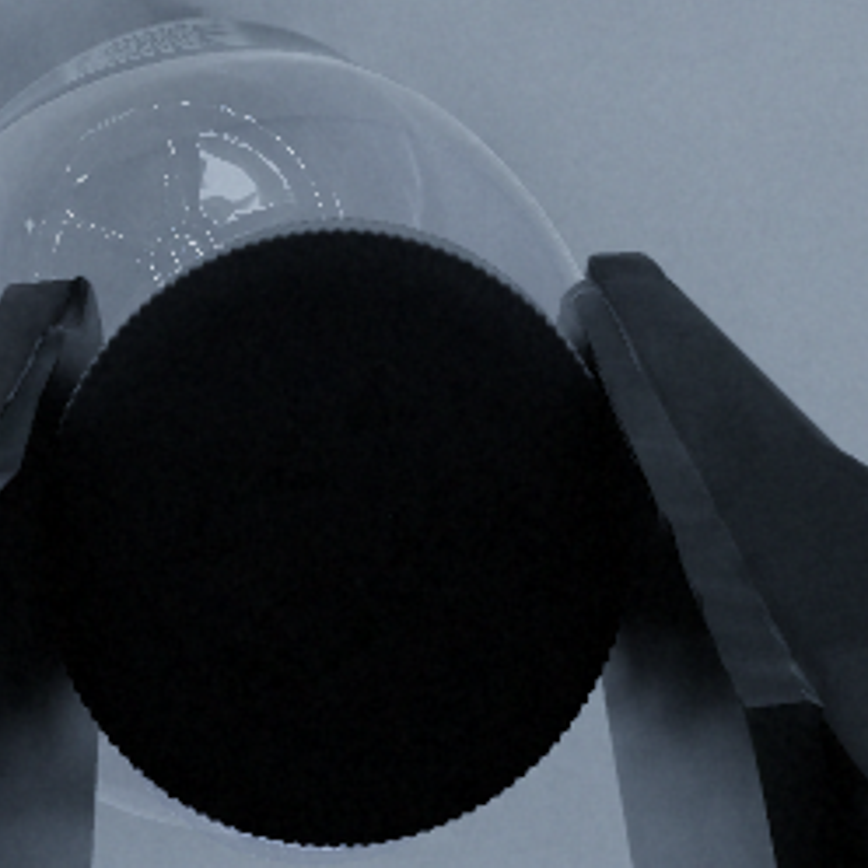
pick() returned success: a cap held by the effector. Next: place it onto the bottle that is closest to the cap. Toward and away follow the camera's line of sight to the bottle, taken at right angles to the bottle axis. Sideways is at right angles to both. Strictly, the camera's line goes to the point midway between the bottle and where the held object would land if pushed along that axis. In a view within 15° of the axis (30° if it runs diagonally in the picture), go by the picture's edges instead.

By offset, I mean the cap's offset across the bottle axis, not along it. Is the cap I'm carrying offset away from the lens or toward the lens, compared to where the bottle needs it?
It's offset toward the lens.
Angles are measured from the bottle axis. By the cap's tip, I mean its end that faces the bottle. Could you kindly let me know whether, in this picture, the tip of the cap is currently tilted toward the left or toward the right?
The tip is tilted toward the right.
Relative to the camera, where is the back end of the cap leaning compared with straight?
Toward the camera
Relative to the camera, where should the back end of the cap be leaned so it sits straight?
Away from the camera
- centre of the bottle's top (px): (331, 635)
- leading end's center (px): (339, 497)
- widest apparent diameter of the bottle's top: 452 px
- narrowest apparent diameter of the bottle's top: 421 px
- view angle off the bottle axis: 17°
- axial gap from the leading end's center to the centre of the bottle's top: 6.8 mm
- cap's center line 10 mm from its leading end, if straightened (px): (363, 544)
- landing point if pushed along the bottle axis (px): (325, 469)
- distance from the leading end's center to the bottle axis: 9.4 mm
